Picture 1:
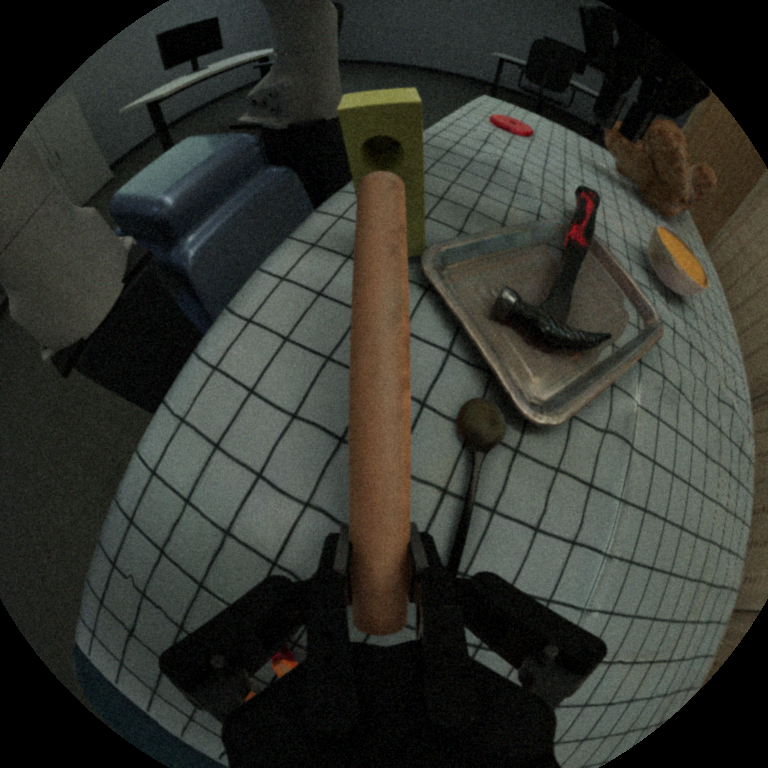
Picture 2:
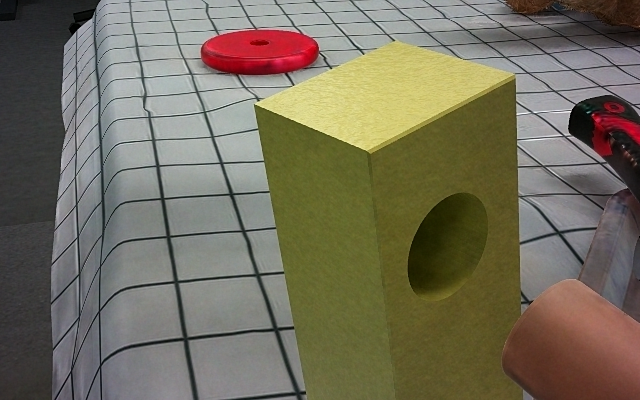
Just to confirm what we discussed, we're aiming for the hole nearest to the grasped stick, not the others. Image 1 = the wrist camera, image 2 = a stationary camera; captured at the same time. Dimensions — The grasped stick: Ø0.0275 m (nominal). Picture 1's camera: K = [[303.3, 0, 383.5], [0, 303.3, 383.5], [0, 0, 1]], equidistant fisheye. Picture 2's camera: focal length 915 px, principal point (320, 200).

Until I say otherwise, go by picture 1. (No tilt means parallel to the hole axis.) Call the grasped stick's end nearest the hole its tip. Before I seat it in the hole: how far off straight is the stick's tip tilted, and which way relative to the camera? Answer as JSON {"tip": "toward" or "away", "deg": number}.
{"tip": "toward", "deg": 12.8}
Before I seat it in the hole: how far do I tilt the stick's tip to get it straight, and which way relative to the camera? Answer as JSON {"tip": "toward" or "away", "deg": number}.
{"tip": "away", "deg": 12.8}
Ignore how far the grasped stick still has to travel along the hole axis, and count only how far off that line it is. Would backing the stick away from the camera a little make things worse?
Yes
